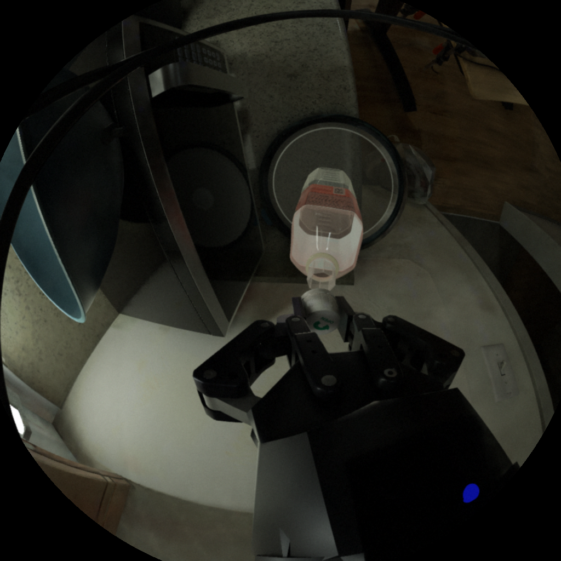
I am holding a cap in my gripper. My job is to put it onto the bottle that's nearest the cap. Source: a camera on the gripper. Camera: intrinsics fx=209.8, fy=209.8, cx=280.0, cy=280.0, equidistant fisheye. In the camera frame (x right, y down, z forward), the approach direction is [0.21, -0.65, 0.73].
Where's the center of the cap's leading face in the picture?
(316, 302)

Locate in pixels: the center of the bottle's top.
(321, 282)

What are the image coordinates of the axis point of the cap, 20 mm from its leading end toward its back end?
(320, 320)

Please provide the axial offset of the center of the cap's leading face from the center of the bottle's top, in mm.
18.2 mm

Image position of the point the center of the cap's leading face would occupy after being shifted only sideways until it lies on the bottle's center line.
(319, 297)

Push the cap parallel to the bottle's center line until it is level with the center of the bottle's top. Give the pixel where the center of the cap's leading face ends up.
(318, 287)

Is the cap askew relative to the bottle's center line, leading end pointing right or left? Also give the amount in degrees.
Left, 12.9°

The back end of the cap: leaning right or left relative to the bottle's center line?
Right

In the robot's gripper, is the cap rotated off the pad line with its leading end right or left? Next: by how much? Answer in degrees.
0.0°

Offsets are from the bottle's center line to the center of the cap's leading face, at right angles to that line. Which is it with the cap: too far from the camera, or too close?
Too far from the camera, 6.2 mm.

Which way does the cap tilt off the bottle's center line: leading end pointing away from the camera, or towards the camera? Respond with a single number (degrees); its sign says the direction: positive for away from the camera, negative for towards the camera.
3.7

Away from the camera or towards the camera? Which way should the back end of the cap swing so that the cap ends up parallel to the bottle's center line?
Away
